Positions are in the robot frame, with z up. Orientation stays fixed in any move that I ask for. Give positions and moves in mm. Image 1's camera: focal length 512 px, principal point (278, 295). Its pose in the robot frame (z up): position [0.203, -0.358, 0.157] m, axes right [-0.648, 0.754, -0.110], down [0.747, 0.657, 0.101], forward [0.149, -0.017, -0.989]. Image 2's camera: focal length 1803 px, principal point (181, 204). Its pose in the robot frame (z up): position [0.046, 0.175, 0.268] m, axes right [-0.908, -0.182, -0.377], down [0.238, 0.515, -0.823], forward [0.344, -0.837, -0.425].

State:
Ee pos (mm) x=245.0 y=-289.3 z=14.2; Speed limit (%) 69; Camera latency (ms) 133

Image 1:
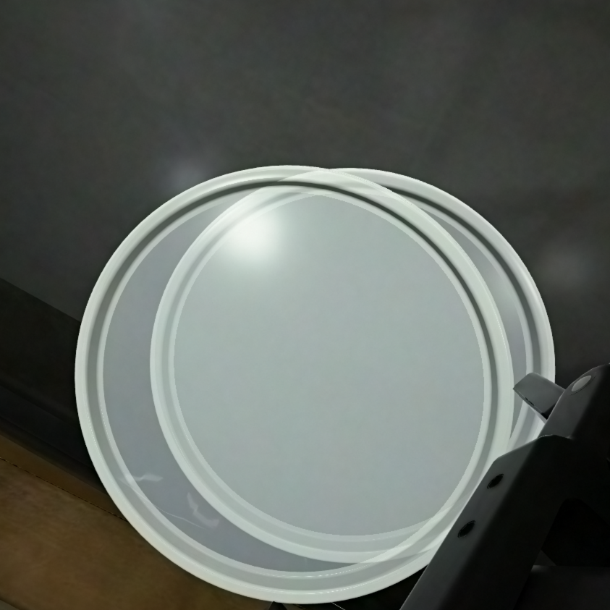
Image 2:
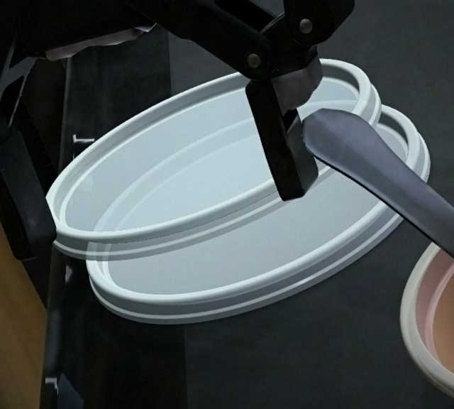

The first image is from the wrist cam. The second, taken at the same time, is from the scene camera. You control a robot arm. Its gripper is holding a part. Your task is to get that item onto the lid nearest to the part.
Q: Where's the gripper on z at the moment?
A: 14.2 mm
